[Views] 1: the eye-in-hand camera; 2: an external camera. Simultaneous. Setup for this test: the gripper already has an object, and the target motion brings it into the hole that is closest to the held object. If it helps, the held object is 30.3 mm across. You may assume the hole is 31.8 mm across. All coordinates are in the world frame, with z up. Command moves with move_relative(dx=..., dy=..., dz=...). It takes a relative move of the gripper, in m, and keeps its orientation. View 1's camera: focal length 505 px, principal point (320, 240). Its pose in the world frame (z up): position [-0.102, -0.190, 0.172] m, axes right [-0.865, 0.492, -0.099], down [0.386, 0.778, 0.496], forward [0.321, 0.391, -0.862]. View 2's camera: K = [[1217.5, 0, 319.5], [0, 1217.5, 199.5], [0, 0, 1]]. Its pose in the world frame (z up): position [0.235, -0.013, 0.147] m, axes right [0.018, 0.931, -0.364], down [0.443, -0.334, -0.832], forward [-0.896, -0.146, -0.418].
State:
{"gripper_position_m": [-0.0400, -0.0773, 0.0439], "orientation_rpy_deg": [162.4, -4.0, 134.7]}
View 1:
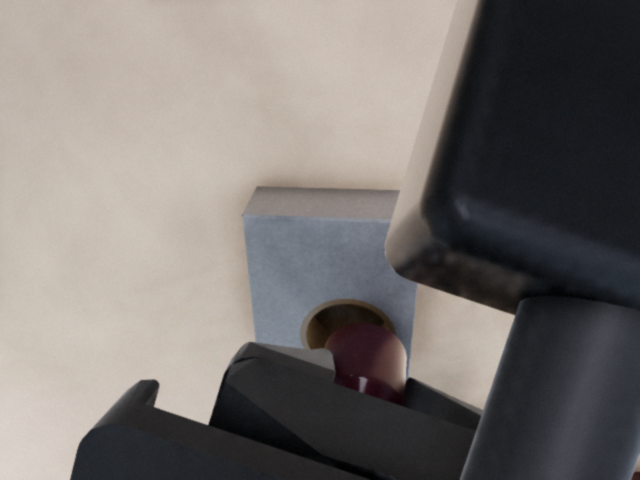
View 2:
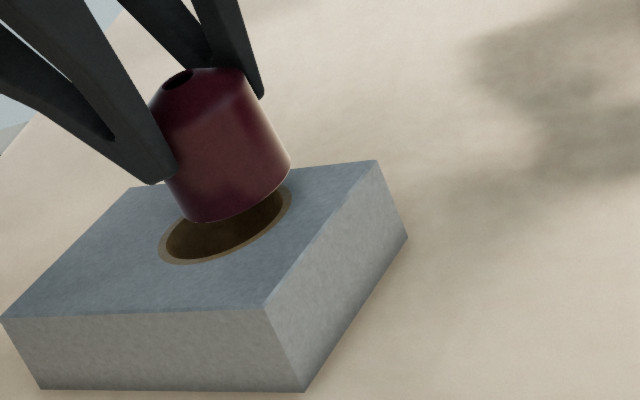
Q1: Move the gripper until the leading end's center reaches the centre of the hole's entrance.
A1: move_relative(dx=0.0045, dy=-0.0057, dz=-0.0061)
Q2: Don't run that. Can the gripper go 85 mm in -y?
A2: move_relative(dx=0.0000, dy=-0.0850, dz=0.0000)
